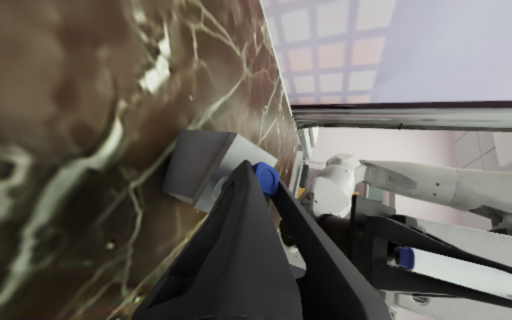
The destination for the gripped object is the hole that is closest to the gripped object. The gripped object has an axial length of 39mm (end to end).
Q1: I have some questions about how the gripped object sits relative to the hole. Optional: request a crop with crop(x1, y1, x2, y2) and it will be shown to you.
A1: crop(180, 130, 300, 250)
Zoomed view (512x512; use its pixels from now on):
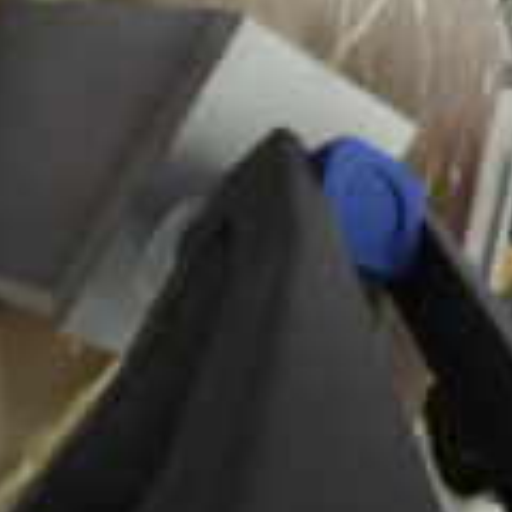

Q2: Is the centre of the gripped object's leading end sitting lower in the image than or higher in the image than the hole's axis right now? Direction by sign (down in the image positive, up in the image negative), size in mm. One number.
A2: -2.9

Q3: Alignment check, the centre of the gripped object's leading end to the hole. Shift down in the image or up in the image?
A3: down

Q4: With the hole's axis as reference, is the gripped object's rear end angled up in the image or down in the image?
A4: up

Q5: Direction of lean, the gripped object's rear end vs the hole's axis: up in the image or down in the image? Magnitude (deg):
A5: up, 26°

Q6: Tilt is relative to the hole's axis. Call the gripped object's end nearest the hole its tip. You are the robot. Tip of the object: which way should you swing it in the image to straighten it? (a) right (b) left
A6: a

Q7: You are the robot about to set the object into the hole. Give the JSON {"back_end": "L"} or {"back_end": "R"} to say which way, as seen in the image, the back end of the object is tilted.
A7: {"back_end": "R"}
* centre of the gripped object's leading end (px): [219, 260]
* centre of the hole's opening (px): [208, 262]
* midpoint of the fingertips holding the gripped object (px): [315, 173]
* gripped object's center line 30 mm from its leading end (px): [328, 221]
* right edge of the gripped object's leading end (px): [261, 256]
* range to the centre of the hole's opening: 13.6 cm
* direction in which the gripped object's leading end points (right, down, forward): [-0.58, 0.30, 0.75]
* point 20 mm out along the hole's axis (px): [238, 308]
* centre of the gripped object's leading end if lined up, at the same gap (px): [218, 277]
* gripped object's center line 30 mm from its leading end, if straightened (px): [275, 340]
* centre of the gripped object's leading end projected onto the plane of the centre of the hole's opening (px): [209, 246]
